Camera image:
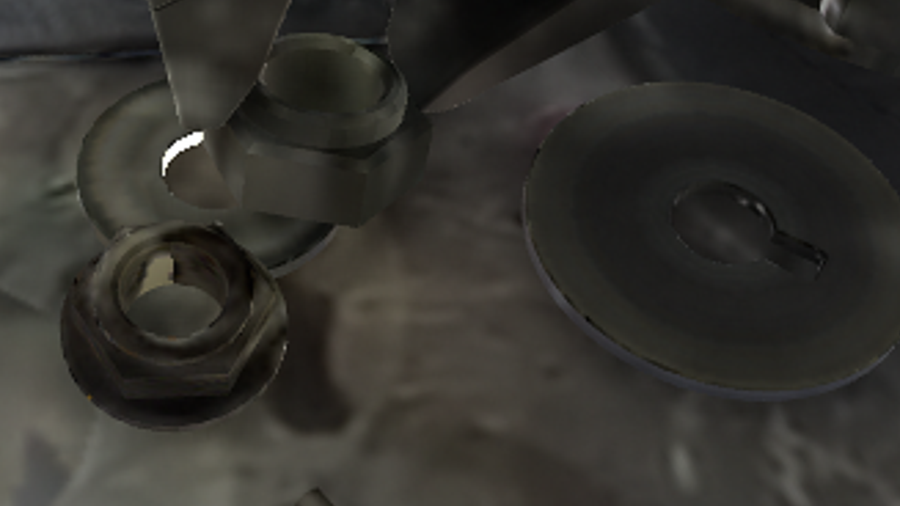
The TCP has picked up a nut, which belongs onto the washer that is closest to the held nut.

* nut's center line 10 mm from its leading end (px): (323, 77)
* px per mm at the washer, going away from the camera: 7.0
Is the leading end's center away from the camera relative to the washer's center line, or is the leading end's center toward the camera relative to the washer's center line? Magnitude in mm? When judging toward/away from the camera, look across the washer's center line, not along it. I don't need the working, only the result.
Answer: 3 mm toward
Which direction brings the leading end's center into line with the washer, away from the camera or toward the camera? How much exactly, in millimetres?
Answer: 3 mm away
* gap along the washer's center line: 5 mm
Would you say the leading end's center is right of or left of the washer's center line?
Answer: right
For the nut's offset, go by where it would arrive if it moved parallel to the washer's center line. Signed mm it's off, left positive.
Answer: -10 mm
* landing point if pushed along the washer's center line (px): (308, 194)
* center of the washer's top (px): (215, 167)
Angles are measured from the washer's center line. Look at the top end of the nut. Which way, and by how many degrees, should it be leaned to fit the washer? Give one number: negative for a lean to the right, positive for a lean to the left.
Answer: +2°
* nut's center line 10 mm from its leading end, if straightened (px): (319, 91)
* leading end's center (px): (312, 160)
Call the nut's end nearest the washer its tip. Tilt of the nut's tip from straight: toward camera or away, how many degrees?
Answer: Toward, 12°
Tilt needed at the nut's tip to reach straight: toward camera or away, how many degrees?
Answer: Away, 12°
